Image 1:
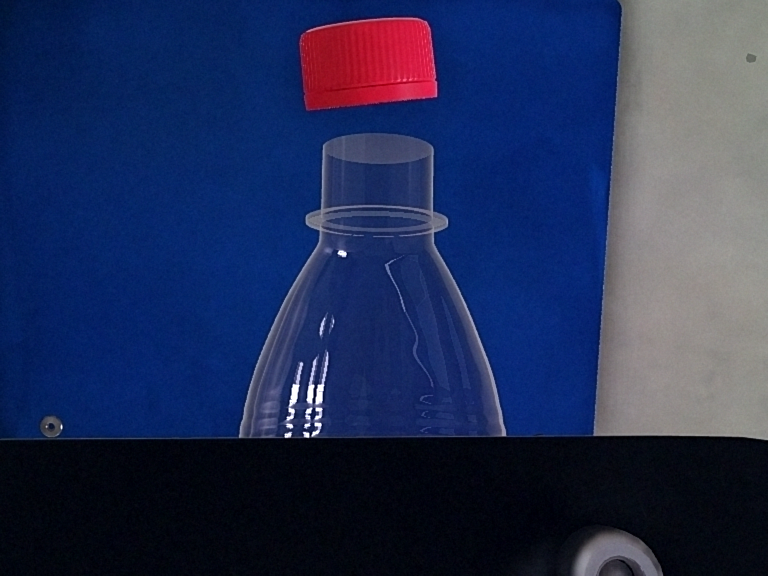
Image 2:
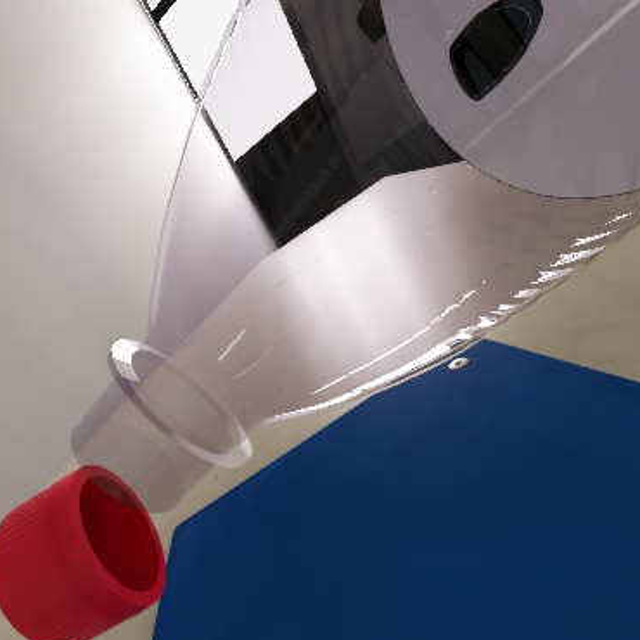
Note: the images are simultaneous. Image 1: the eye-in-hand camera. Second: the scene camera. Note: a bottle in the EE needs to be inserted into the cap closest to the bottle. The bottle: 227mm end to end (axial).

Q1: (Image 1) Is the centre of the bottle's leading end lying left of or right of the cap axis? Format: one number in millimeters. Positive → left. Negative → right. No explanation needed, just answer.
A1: -0.4
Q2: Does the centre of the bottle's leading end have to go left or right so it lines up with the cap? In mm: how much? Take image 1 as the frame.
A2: left, 0.4 mm
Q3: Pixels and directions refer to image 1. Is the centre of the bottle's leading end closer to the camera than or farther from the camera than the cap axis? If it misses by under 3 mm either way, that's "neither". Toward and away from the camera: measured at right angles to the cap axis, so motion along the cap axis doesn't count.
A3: closer
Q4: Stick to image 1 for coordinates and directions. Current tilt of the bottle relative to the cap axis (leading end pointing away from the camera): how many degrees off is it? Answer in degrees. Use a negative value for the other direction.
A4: 19
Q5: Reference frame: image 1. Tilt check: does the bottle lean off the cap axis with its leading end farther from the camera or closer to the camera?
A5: farther
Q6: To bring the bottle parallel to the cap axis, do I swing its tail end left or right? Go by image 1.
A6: right
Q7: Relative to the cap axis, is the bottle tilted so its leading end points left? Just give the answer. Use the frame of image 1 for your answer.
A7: no
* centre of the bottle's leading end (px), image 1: (378, 149)
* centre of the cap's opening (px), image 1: (371, 103)
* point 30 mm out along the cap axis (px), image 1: (384, 226)
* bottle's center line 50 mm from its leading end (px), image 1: (374, 369)
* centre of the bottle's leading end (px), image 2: (132, 461)
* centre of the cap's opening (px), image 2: (123, 530)
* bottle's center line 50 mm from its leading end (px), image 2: (313, 261)
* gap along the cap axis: 10.4 mm
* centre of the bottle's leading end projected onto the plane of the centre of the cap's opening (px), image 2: (87, 488)
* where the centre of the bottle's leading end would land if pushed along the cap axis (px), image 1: (373, 102)
